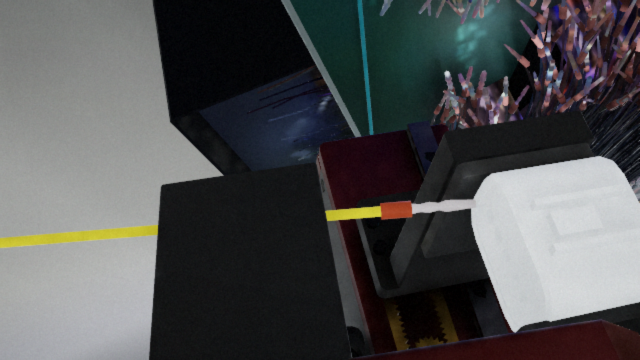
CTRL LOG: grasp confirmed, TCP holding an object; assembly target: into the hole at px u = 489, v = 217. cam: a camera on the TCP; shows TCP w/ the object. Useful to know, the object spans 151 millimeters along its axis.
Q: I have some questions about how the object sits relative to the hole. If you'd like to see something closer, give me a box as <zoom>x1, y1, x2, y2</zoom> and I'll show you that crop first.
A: <zoom>310, 110, 510, 310</zoom>
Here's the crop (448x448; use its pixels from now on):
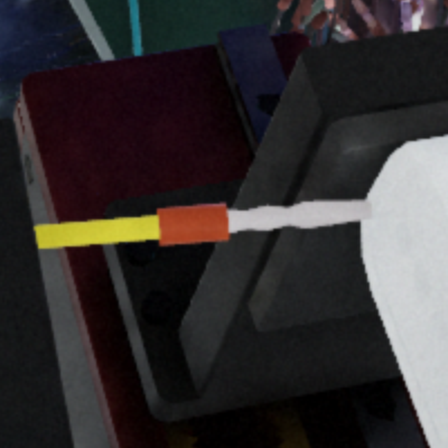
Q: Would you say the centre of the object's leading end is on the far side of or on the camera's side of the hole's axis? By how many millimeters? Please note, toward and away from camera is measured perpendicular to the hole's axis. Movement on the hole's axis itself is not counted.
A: 2 mm to the far side
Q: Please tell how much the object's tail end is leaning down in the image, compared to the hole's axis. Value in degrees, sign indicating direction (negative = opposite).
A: -5
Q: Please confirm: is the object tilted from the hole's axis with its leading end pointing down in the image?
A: yes
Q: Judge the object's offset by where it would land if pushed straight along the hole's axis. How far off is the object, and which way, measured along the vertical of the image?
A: 3 mm toward the top
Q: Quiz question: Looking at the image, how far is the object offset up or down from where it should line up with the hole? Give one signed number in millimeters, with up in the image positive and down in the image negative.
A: +3 mm
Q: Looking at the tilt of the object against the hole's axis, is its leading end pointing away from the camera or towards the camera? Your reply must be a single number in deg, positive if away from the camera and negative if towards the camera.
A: -12
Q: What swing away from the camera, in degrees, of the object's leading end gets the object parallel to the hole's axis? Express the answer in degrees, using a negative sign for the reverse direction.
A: 12
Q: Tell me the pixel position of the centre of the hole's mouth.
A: (401, 240)
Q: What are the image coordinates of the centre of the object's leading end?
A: (370, 209)
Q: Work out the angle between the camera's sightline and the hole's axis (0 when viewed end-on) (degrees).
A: 66
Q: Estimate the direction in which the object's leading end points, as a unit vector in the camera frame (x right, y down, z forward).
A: [1.00, -0.08, -0.03]
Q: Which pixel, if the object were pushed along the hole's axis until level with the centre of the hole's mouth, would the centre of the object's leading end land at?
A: (386, 206)
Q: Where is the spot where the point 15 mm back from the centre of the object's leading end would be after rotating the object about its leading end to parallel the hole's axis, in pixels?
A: (199, 238)
